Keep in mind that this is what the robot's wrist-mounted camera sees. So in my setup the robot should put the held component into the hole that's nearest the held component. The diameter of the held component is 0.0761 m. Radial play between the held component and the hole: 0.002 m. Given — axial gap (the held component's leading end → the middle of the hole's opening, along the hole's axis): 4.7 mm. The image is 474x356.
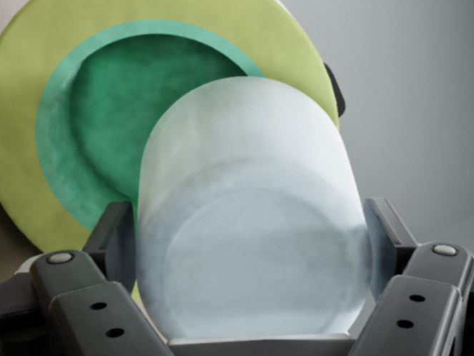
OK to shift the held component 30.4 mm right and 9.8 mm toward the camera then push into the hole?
Not yet. That move goes the wrong way. Tilt the held component's rear end 7° away from the camera, pivoting on its leading end. Move the held component 30.4 mm left and 9.8 mm toward the camera. Then slide it straight in.
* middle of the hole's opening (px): (163, 147)
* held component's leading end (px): (245, 181)
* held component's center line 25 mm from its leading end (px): (248, 202)
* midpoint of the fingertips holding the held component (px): (249, 225)
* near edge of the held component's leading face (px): (253, 76)
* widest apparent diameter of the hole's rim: 226 px
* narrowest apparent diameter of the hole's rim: 208 px
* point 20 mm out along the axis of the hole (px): (158, 167)
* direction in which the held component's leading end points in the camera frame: [-0.07, -0.31, 0.95]
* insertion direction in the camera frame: [-0.08, -0.42, 0.91]
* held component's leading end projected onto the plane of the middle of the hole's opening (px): (245, 176)
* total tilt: 7°
